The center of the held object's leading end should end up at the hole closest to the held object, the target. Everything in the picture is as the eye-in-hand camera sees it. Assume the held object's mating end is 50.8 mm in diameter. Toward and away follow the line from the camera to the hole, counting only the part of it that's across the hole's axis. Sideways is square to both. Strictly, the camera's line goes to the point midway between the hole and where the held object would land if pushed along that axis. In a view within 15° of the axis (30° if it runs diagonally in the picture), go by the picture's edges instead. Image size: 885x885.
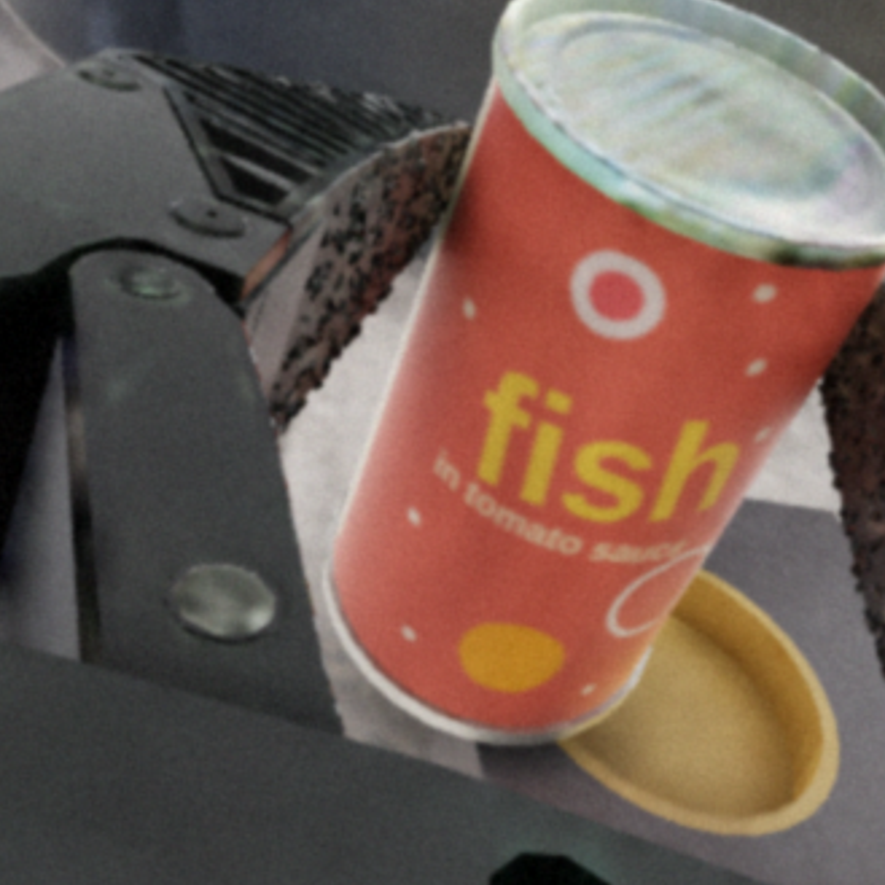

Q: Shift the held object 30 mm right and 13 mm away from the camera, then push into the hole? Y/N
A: No. Swing the held object's upper end 12° away from the camera, pivoting on its leading end. Then make that move, and push it straight in.
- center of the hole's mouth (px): [670, 667]
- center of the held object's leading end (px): [490, 581]
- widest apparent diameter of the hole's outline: 348 px
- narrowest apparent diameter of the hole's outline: 211 px
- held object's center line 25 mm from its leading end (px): [542, 472]
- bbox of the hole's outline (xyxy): [516, 548, 822, 817]
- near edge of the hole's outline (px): [627, 783]
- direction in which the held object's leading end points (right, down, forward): [-0.31, 0.78, 0.54]
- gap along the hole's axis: 7 mm
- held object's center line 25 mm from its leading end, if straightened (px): [551, 450]
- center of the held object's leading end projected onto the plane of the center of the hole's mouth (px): [475, 614]
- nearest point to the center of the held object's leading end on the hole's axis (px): [687, 635]
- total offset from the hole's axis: 32 mm
